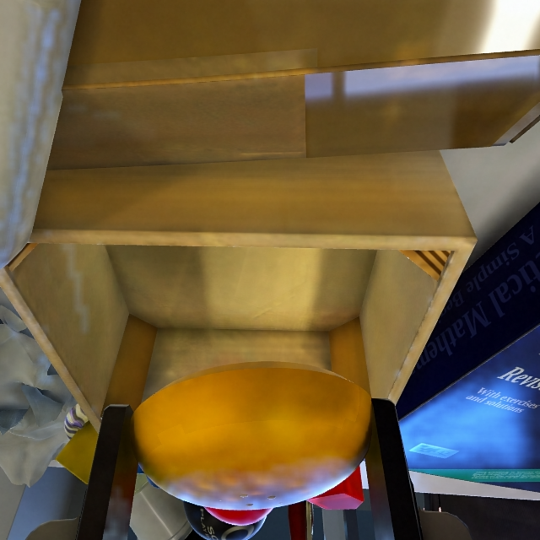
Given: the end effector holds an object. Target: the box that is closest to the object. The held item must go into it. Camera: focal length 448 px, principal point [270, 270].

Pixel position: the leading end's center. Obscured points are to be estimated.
[253, 413]
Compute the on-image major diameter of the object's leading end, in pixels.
223 px
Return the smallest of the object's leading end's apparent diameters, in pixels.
93 px
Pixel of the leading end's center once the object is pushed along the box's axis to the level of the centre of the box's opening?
[256, 344]
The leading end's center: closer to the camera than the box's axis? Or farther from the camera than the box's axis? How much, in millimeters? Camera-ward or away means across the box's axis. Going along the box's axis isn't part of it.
closer, 15.5 mm
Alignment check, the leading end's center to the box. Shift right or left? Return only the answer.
left
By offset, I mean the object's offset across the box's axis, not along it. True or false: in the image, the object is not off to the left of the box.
True
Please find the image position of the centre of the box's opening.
[231, 366]
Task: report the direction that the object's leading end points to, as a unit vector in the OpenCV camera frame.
[-0.08, -0.76, 0.65]
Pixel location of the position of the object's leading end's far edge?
[249, 452]
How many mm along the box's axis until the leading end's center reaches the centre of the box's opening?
24.4 mm
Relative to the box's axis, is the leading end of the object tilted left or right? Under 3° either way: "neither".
left
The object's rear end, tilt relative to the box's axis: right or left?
right
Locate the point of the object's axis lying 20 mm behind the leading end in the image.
[257, 484]
